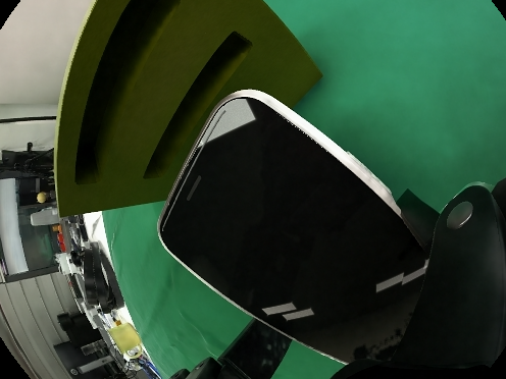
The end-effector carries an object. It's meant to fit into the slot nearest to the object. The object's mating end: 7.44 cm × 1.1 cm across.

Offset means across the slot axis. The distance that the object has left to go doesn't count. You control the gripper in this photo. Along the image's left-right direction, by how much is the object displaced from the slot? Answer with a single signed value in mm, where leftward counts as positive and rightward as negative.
+10.9 mm
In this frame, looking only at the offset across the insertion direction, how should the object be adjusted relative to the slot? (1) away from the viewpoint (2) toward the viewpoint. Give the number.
2
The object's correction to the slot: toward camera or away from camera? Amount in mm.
Toward camera, 1.5 mm.
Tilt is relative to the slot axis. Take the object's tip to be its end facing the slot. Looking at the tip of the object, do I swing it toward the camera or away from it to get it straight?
Away
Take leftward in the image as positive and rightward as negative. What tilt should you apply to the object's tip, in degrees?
-17.2°
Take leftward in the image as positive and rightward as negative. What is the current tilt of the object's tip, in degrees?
17.2°
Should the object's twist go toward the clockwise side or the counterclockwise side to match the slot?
counterclockwise
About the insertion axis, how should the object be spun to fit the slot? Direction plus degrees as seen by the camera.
CCW 1.8°
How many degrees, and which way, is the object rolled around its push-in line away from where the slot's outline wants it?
1.8° clockwise.
